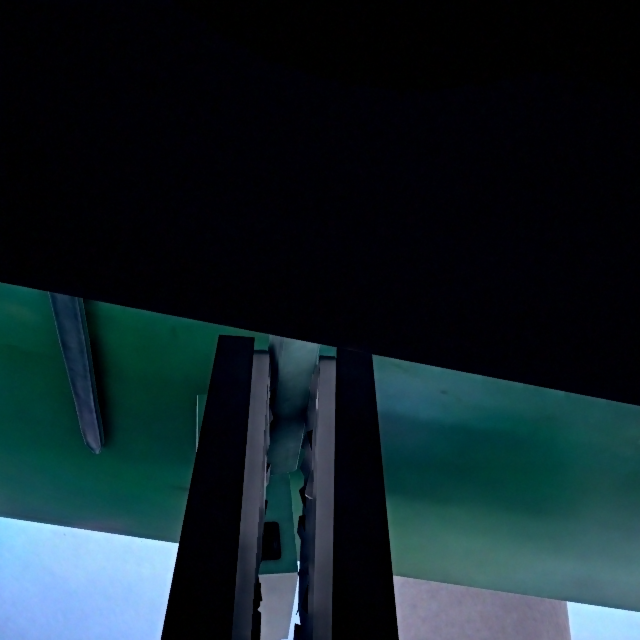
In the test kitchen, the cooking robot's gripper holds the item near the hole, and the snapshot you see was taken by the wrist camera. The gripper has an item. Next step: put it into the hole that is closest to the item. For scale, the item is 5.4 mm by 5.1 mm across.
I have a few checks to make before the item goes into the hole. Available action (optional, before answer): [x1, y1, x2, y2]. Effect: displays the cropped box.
[70, 300, 410, 640]
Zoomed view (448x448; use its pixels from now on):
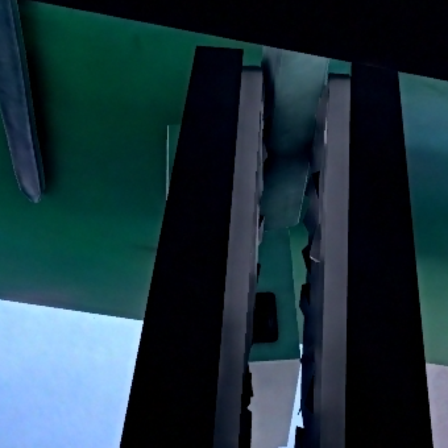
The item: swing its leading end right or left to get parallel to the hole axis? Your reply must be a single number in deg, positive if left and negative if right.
-1
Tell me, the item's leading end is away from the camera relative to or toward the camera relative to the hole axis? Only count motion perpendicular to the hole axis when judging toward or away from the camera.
Toward
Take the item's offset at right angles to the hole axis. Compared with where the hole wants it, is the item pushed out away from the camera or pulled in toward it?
Pulled in
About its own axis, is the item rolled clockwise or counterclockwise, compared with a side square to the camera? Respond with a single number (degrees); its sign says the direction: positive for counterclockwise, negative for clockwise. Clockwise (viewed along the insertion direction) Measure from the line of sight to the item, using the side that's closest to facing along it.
20
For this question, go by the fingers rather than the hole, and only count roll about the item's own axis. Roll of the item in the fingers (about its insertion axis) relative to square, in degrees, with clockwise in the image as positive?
-15°
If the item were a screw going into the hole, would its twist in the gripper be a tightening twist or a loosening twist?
It would be a loosening twist of 15 degrees.
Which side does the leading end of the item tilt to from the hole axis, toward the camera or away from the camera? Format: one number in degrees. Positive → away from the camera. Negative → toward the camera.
4
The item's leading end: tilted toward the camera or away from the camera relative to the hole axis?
Away
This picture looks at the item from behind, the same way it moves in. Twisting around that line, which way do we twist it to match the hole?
Clockwise.
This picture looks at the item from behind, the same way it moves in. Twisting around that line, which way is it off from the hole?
Counterclockwise.
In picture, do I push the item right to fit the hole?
No
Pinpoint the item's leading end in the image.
(272, 209)
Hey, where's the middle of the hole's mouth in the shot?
(251, 317)
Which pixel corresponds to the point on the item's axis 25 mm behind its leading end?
(291, 81)
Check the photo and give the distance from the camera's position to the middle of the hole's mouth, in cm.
13.7 cm
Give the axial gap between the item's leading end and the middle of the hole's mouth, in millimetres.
28 mm
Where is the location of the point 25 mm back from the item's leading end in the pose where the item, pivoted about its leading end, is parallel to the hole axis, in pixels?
(286, 67)
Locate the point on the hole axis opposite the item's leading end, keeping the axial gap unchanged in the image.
(260, 204)
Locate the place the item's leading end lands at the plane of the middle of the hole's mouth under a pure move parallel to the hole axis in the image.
(262, 322)
